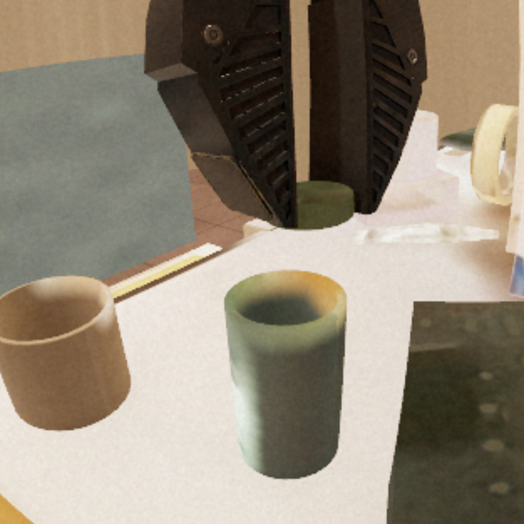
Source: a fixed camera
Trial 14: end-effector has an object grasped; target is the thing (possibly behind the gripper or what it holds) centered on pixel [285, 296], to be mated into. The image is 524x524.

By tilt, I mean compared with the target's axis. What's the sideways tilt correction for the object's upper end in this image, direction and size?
Right, 2°

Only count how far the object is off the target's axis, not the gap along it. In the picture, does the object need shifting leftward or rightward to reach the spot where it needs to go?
It needs shifting leftward.

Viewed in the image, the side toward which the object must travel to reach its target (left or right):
Left

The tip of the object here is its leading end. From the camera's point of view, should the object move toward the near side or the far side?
Toward the near side.

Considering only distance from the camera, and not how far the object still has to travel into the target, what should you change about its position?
Move it closer to the camera

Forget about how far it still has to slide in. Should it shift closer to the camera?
Yes
